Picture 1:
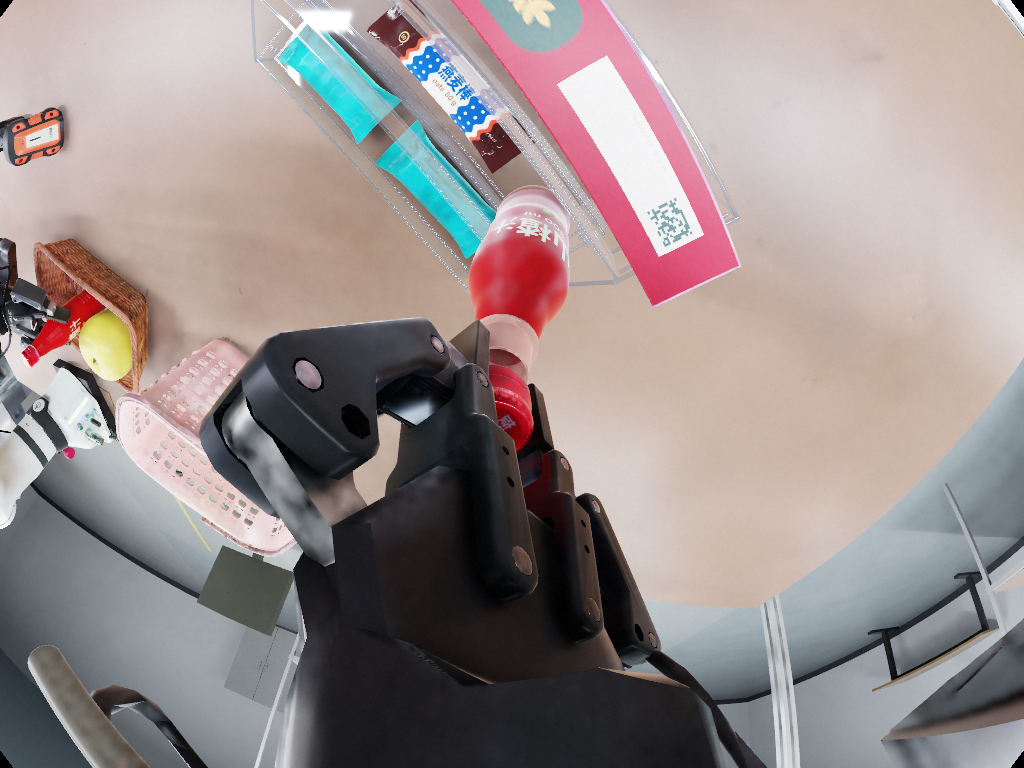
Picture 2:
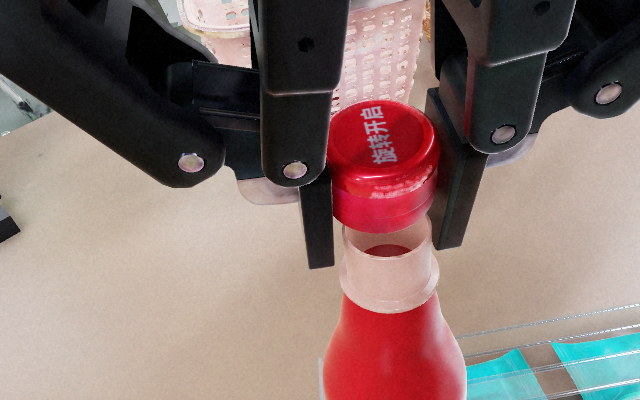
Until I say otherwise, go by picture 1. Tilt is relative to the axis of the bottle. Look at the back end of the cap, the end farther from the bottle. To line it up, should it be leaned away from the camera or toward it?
Away
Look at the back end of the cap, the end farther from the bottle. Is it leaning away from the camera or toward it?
Toward it
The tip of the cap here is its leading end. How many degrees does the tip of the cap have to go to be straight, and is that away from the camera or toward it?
9°, toward the camera
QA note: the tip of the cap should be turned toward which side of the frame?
Right
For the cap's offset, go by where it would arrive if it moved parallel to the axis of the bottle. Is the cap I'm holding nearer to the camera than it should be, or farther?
It's farther than it should be.
